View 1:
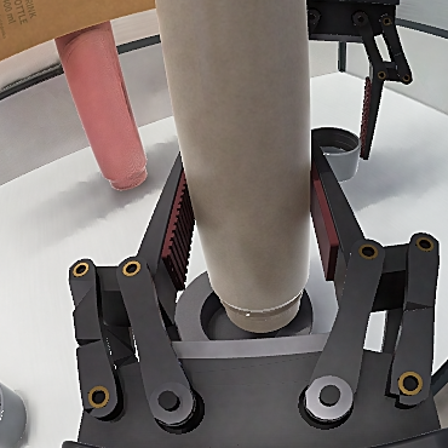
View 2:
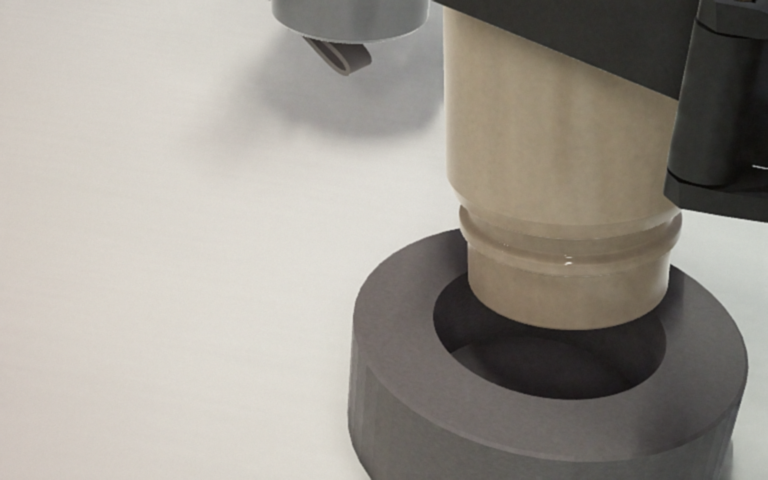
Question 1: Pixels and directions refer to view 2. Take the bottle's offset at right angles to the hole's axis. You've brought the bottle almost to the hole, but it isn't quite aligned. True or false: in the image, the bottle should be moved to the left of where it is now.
True

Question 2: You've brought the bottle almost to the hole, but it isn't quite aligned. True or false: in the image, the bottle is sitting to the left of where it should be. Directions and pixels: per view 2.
False

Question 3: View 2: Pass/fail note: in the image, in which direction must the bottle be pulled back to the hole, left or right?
Left

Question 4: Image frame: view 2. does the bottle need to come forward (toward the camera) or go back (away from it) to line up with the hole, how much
forward, 14.3 mm

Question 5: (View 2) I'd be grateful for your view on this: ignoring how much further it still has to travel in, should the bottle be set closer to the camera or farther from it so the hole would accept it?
closer

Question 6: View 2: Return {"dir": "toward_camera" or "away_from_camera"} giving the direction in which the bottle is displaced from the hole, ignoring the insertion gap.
{"dir": "away_from_camera"}

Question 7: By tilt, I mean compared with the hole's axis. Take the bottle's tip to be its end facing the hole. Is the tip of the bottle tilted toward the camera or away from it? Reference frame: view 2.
toward

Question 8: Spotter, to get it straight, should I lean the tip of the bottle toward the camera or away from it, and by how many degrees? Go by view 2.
Away from the camera, 3°

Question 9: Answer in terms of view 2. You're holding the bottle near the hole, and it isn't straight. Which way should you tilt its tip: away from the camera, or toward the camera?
away

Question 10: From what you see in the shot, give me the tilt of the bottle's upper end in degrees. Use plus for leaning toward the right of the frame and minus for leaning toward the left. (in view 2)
-6°
